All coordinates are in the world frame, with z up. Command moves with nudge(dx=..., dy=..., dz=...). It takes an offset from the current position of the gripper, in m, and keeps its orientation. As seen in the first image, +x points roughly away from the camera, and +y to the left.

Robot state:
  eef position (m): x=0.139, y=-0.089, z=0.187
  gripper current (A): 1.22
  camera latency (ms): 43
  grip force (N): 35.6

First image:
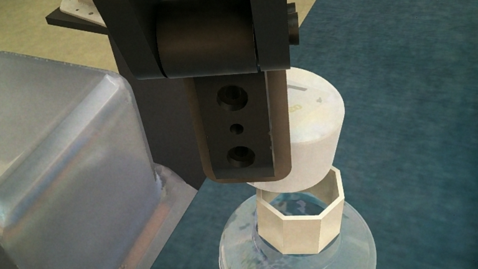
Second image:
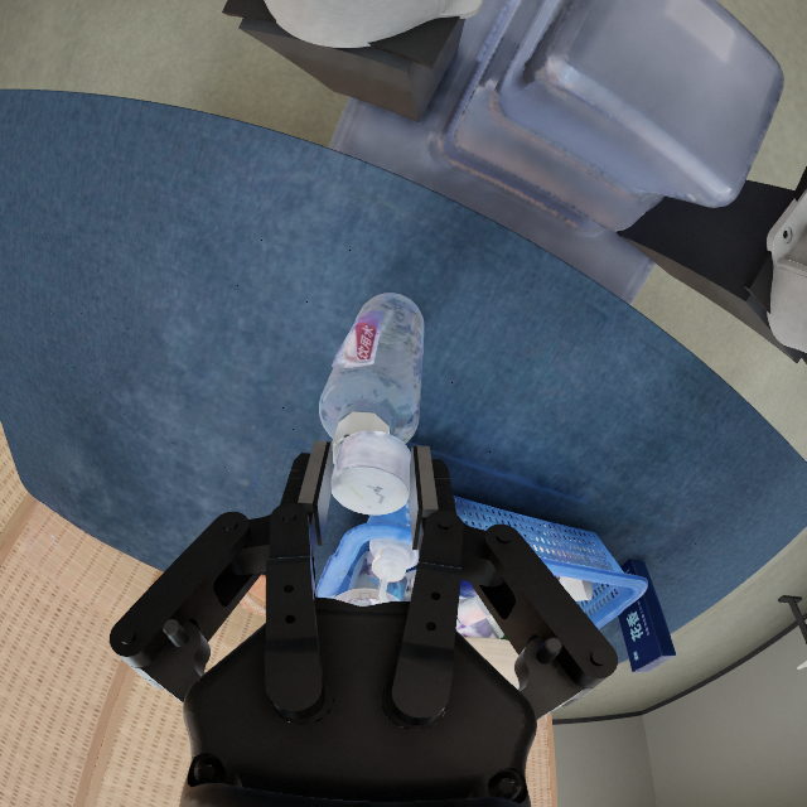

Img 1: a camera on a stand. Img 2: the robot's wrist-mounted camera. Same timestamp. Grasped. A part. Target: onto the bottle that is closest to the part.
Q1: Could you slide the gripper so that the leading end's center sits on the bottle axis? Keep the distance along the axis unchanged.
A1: nudge(dx=-0.009, dy=-0.006, dz=0.000)
